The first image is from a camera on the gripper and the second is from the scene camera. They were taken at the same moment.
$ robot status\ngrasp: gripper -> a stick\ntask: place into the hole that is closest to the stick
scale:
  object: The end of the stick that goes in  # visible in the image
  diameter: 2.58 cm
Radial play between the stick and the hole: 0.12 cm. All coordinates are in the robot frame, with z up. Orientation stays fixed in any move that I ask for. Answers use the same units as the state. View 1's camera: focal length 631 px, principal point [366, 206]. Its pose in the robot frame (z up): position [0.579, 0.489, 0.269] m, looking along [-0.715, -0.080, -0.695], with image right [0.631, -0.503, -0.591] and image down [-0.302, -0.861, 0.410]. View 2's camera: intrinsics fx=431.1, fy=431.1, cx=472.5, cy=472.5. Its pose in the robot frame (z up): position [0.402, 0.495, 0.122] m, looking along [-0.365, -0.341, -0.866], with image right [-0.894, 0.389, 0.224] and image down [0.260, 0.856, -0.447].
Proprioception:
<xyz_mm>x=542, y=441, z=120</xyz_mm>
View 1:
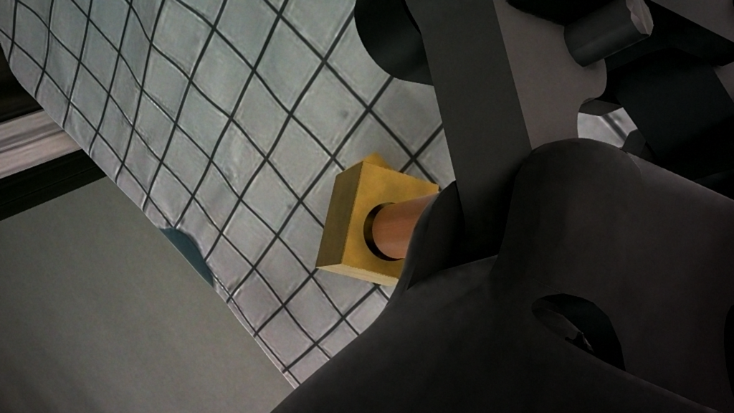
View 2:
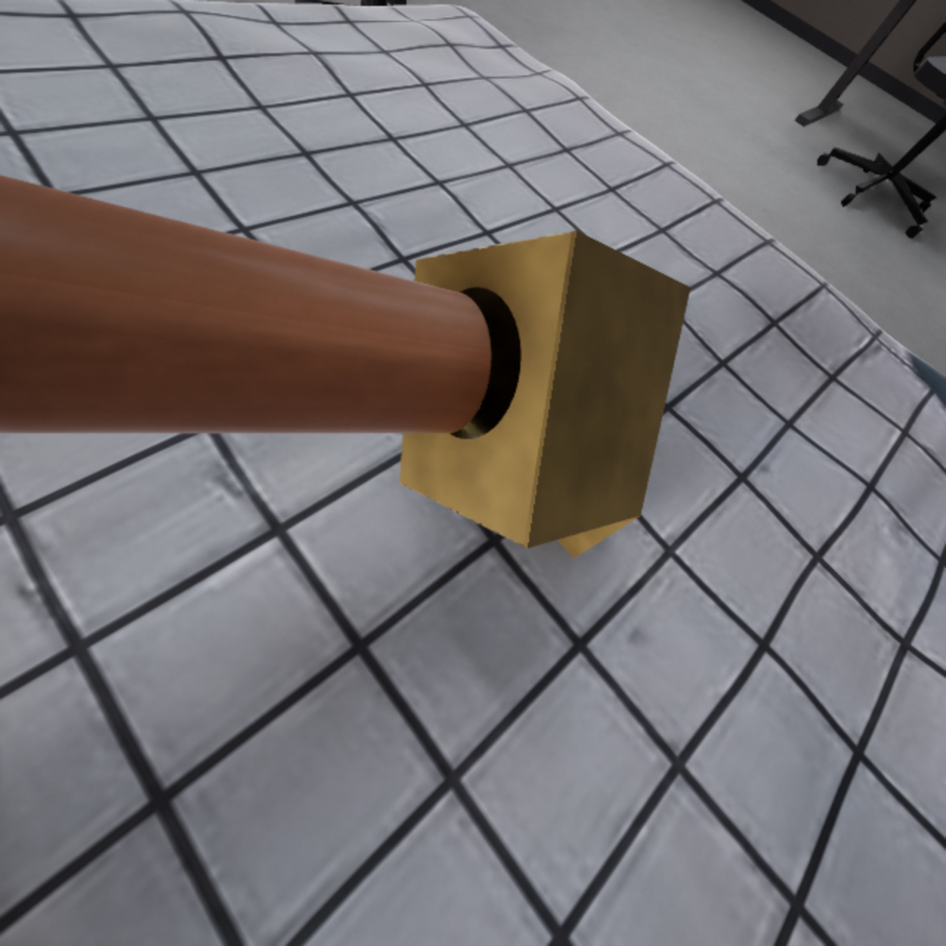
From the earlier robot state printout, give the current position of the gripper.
x=542, y=441, z=120

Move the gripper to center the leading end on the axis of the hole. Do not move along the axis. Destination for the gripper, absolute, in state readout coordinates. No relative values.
x=542, y=442, z=121
